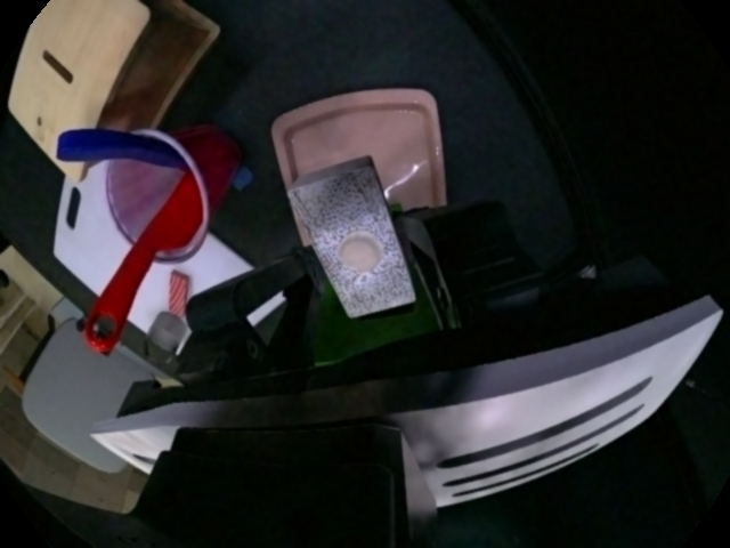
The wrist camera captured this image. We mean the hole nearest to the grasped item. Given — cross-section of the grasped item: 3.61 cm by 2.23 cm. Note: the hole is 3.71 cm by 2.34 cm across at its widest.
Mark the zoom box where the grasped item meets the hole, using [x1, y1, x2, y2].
[220, 110, 510, 400]
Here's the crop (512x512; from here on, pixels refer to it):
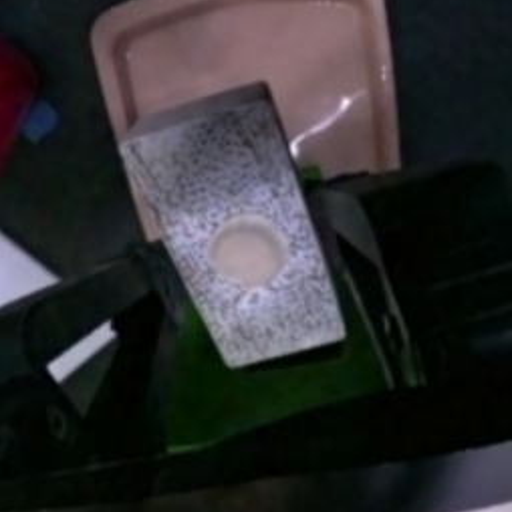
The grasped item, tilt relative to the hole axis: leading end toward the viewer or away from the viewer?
Toward
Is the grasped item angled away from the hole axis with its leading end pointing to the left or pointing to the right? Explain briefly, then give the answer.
Leading end at (285, 331)
50 mm back along its center line: (226, 187)
If it were straight, that would be at (253, 182)
The difference has a component of 27.8 px to the left
At about 3.98 px/mm, that's 27.8 / 3.98 = 7.0 mm
Its back end leans asin(7.0 / 50) = 8° that way, so its leading end points to the right
So: Right
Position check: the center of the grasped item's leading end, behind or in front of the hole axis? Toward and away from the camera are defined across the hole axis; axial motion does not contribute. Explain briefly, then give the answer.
Leading end at (285, 331), hole at (288, 342)
Gap along the axis ≈ 15.5 mm
Pushed straight in, it lands at (292, 365)
Its miss has a component of 23.1 px toward the viewer
Scale that way ≈ 2.09 px/mm
Offset = 23.1 / 2.09 = 11.1 mm
So: In front
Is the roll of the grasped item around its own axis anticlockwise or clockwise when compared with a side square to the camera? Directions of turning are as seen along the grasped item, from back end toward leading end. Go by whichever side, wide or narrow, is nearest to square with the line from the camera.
Clockwise
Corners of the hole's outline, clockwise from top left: (235, 329), (337, 312), (347, 358), (235, 375)
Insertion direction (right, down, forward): [0.19, 0.78, 0.59]
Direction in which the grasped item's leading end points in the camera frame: [0.33, 0.77, 0.55]
